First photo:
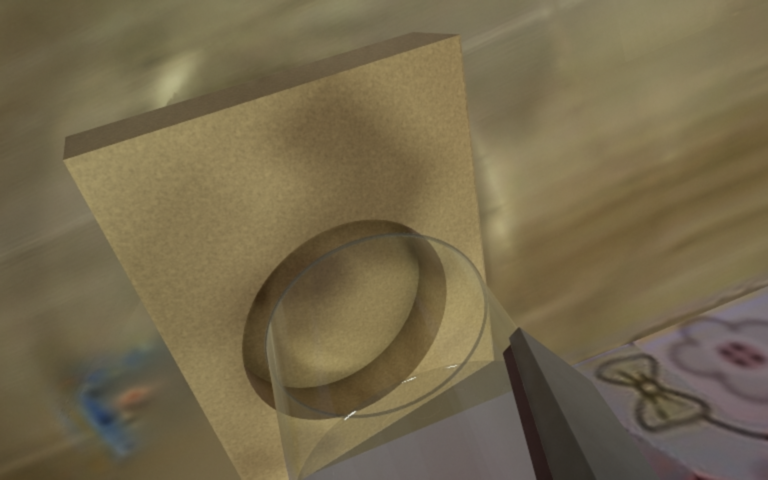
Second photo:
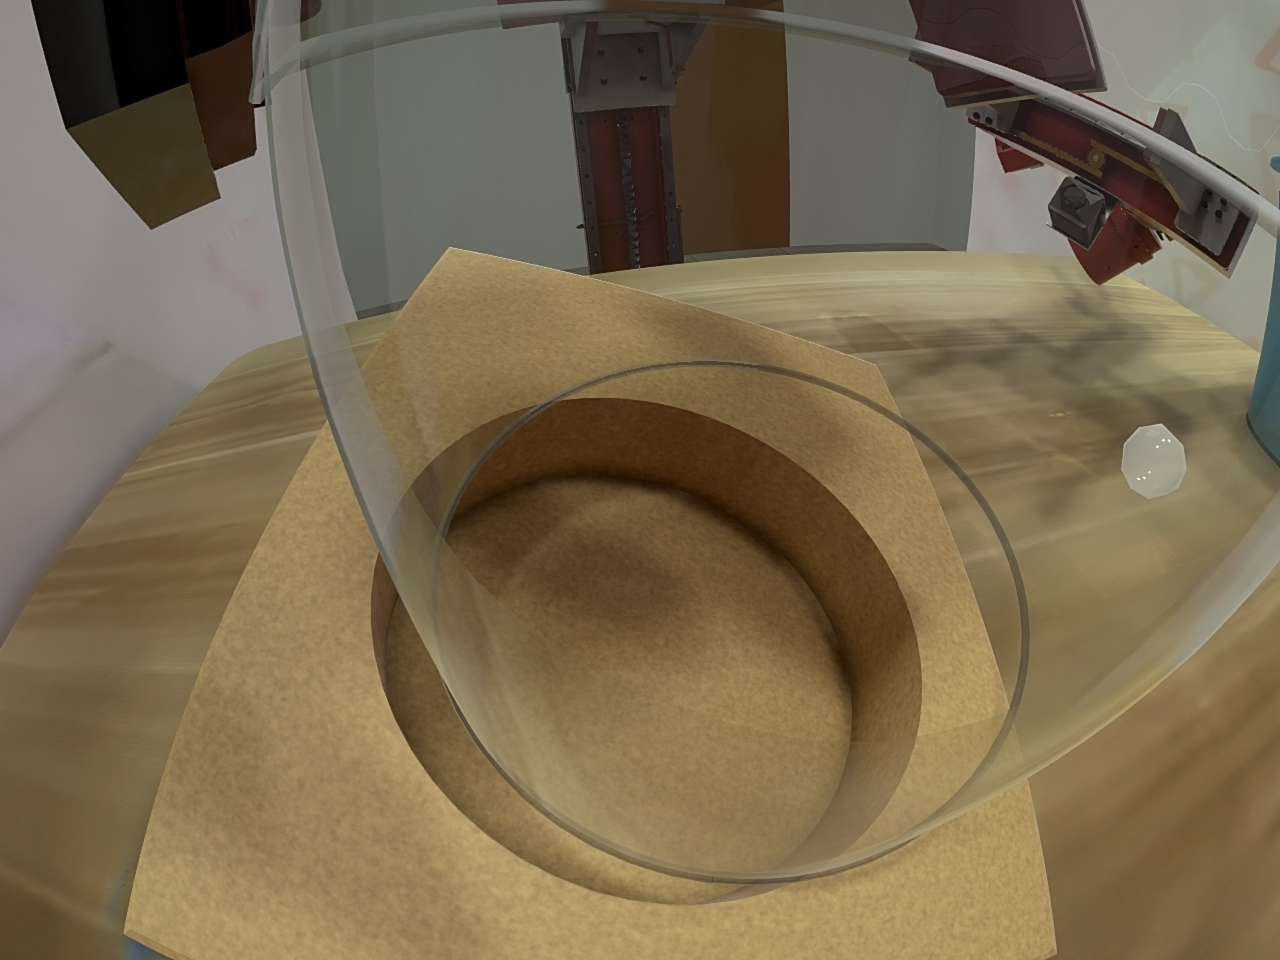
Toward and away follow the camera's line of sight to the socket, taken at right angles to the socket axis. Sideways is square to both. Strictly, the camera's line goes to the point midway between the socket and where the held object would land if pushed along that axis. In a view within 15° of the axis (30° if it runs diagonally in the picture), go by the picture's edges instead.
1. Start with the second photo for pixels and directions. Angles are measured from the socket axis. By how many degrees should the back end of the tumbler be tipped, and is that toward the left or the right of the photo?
12°, toward the right.
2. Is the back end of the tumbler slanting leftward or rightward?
It slants leftward.
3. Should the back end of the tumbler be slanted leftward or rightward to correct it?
It should be slanted rightward.
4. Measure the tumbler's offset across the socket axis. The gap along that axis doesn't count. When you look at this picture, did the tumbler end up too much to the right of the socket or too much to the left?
right
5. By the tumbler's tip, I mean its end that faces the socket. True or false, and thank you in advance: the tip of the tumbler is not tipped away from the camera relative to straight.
False
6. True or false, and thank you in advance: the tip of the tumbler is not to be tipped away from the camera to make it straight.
True
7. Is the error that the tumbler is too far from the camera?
Yes
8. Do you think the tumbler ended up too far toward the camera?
No
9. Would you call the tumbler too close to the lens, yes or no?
No
